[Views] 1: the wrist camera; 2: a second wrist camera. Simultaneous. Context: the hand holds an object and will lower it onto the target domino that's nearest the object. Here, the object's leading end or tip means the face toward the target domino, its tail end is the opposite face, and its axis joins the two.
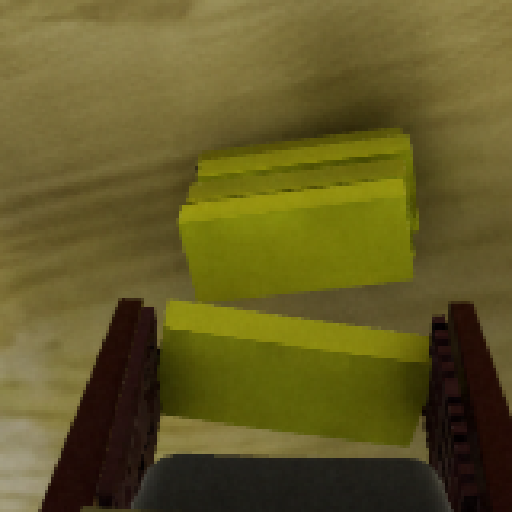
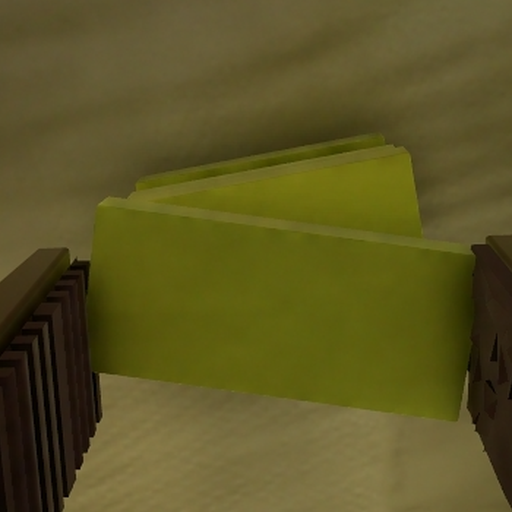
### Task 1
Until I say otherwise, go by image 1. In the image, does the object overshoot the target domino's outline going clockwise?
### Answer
Yes.
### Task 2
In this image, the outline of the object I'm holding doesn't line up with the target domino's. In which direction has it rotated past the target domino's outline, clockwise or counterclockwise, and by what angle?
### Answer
Clockwise, 18°.
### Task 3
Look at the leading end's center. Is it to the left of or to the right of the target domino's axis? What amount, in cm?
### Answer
0.02 cm left
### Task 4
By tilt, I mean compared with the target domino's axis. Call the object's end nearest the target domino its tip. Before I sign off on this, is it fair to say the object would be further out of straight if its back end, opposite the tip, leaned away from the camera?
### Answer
Yes
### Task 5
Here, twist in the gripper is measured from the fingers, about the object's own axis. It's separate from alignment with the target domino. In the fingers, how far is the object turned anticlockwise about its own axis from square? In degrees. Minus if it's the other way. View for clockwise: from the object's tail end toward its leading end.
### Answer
-9
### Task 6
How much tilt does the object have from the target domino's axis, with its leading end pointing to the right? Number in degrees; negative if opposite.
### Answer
0
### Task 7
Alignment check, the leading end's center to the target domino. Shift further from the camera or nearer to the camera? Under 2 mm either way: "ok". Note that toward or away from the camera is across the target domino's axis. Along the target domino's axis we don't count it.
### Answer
ok
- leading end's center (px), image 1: (293, 362)
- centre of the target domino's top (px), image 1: (297, 252)
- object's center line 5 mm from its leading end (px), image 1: (293, 382)
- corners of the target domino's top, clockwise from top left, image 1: (176, 222), (406, 194), (415, 281), (196, 305)
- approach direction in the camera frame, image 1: [0.08, -0.50, 0.87]
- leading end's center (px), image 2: (279, 299)
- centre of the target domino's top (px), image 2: (276, 241)
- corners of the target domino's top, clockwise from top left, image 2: (122, 204), (410, 150), (431, 277), (149, 327)
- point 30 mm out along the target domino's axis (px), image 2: (277, 294)
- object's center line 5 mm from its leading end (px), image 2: (279, 310)
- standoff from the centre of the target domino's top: 3.37 cm
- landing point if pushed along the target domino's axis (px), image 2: (278, 238)
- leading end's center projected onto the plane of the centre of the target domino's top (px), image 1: (296, 254)
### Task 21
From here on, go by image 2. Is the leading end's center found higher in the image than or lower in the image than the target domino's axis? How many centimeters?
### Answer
0.04 cm higher
